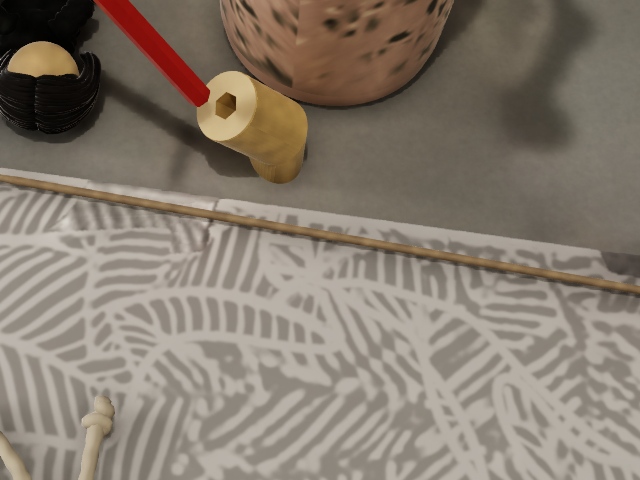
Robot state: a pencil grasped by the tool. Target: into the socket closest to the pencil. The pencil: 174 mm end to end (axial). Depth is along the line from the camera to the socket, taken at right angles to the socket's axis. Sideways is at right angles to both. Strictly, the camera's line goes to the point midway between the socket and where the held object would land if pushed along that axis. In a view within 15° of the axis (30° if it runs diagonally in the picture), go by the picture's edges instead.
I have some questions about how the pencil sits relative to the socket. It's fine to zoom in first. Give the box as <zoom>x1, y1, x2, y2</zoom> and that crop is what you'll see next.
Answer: <zoom>140, 20, 270, 150</zoom>
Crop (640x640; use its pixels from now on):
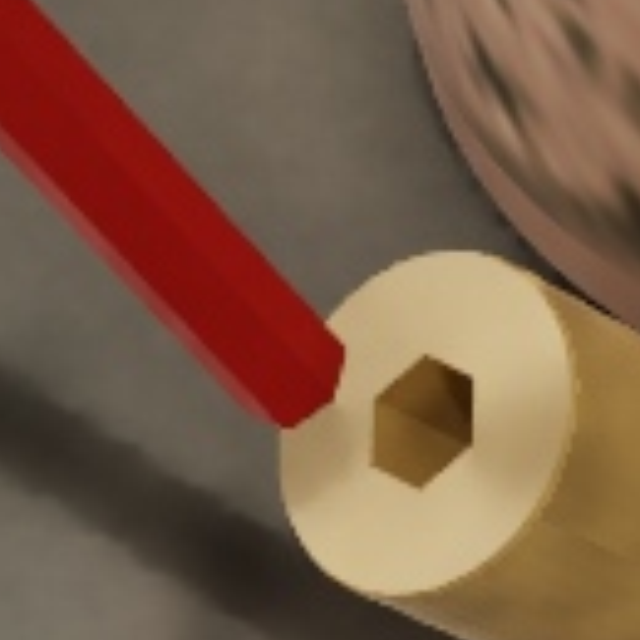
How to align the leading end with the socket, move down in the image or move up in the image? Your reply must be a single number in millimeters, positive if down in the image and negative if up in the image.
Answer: -1.4
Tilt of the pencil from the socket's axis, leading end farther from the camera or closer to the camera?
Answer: Closer
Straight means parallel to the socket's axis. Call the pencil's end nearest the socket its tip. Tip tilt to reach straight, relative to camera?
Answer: 11° away from the camera.
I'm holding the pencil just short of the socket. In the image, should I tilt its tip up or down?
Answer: Up
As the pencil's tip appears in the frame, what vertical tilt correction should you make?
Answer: Tip tilted up
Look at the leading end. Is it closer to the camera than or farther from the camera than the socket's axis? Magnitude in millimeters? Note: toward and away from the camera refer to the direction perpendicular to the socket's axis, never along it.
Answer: 1.2 mm farther
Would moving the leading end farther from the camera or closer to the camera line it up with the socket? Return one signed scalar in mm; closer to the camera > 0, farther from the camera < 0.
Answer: 1.2
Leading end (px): (303, 387)
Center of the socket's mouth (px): (422, 422)
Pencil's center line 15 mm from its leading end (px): (161, 234)
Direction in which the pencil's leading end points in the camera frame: [0.49, 0.53, 0.70]
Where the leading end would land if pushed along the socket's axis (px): (398, 435)
